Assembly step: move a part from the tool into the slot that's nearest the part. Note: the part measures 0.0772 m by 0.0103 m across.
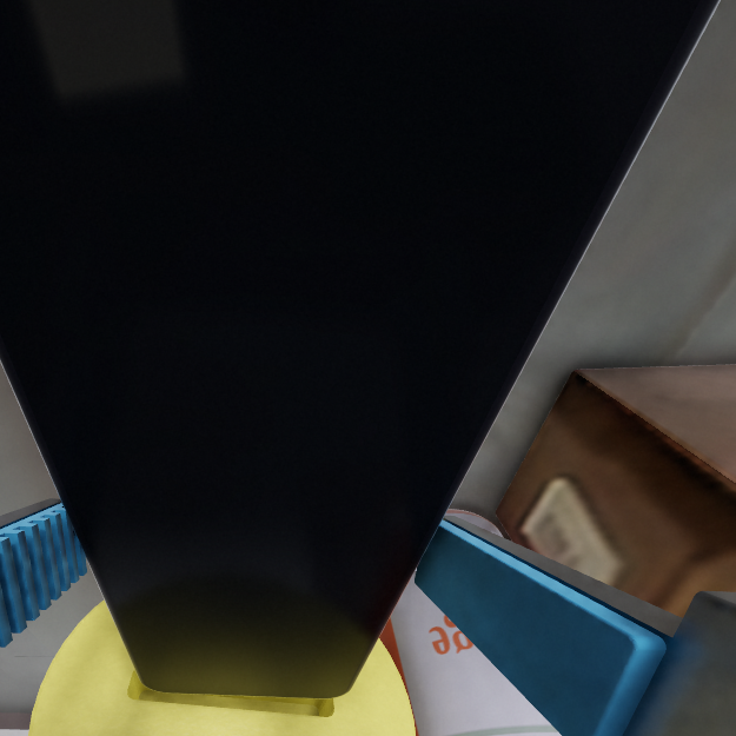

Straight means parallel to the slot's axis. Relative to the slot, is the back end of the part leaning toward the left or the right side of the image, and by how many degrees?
Toward the left side, 4 degrees

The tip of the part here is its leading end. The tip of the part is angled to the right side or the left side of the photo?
It is angled to the right side.

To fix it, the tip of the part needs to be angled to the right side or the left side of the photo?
It needs to be angled to the left side.

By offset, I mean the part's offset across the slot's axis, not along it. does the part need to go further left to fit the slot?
yes

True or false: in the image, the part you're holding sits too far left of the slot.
False

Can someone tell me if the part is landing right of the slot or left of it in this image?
It's landing right of it.

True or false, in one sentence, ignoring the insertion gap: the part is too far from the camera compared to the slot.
True, it is too far from the camera.
